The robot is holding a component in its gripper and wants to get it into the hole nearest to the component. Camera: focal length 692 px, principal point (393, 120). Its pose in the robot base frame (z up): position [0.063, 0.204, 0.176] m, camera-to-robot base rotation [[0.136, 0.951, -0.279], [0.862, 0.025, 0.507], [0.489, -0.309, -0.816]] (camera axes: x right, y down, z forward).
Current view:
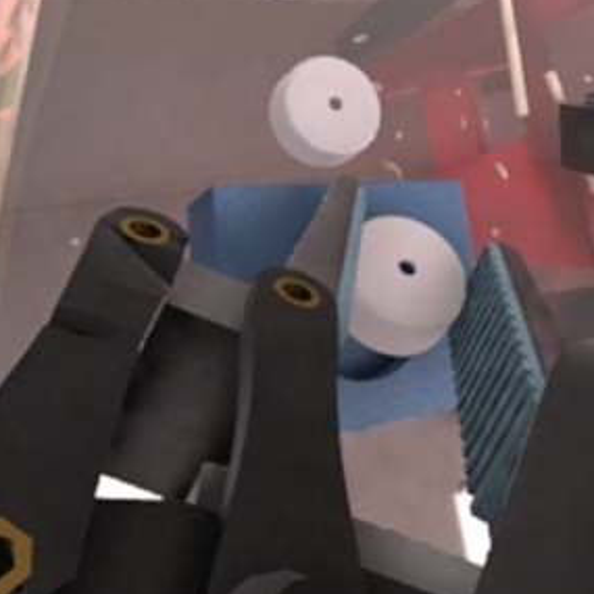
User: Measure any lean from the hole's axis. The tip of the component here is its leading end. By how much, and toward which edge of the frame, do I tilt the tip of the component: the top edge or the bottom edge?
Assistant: 25° toward the top edge

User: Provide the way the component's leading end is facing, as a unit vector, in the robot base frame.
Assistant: [0.43, 0.03, -0.90]

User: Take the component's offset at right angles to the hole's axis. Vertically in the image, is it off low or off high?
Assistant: High

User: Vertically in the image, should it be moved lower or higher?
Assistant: Lower

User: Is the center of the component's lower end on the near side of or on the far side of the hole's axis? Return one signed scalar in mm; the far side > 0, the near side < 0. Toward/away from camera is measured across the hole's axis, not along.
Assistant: +3.5

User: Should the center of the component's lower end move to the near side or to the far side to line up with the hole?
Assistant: Near side

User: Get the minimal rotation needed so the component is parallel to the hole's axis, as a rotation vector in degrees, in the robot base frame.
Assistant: [-2, 25, 0]

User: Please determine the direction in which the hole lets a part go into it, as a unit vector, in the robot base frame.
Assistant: [0.00, 0.00, -1.00]

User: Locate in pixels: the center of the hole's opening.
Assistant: (364, 303)

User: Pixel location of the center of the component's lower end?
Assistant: (389, 294)

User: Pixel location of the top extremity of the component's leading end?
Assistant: (365, 240)

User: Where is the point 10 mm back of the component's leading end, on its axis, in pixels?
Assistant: (405, 270)

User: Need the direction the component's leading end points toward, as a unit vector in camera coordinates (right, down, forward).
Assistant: [-0.36, 0.69, 0.63]

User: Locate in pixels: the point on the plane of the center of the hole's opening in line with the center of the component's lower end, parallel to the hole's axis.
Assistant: (376, 297)

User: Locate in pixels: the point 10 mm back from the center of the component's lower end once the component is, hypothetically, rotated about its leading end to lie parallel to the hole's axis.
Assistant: (411, 289)

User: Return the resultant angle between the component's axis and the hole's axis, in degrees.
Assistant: 25°
